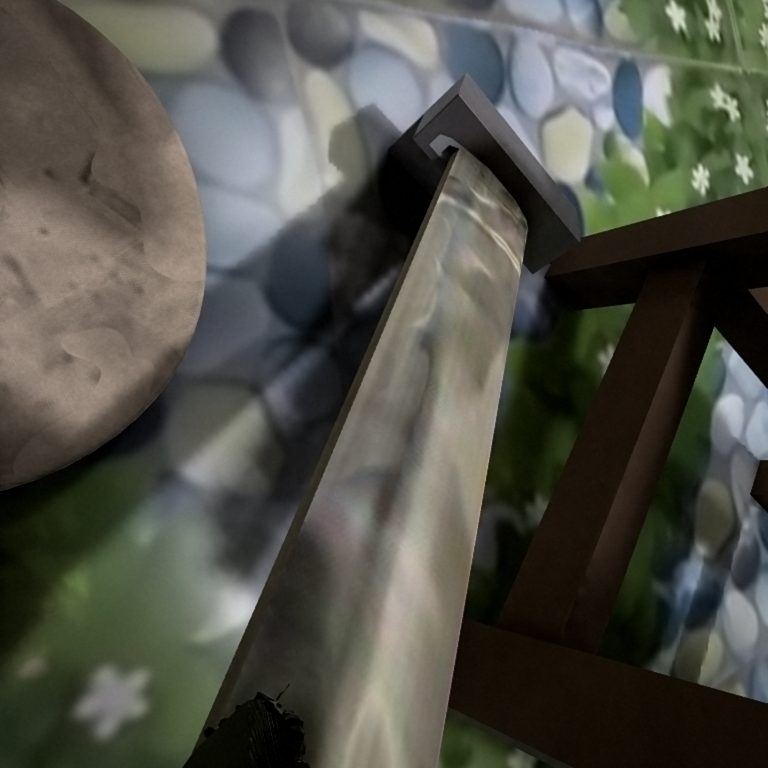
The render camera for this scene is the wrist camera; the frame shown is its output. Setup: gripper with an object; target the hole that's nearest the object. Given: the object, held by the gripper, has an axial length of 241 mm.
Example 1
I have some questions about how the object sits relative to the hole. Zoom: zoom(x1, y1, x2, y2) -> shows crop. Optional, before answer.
zoom(360, 120, 730, 490)
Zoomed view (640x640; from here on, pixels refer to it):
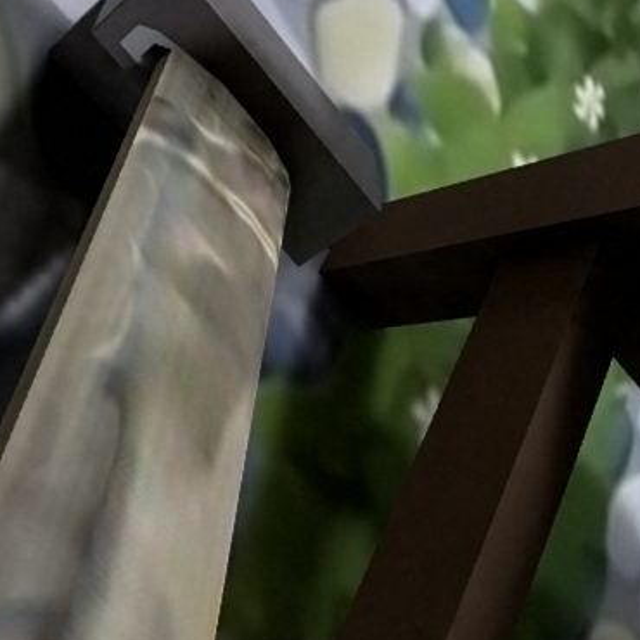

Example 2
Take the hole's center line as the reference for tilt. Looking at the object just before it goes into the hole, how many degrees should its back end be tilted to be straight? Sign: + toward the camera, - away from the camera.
+3°

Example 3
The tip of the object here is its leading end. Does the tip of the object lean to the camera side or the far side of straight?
It leans to the camera side, by 3°.

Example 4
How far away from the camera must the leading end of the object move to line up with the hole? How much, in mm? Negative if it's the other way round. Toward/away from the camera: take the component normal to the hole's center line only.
-1

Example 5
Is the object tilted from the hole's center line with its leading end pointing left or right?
Right

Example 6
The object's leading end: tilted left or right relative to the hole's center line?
Right

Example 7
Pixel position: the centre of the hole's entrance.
[215, 117]

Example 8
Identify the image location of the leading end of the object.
[231, 122]

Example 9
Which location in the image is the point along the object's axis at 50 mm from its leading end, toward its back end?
[204, 221]

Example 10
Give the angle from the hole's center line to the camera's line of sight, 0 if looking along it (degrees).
21 degrees

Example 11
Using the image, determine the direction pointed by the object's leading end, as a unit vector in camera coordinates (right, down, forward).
[0.25, -0.66, 0.71]

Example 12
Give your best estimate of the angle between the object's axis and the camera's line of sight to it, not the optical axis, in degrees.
24 degrees

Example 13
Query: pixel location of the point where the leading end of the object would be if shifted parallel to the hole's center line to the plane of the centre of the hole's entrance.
[232, 121]

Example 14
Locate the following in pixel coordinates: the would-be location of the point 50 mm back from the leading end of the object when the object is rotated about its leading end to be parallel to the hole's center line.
[219, 211]
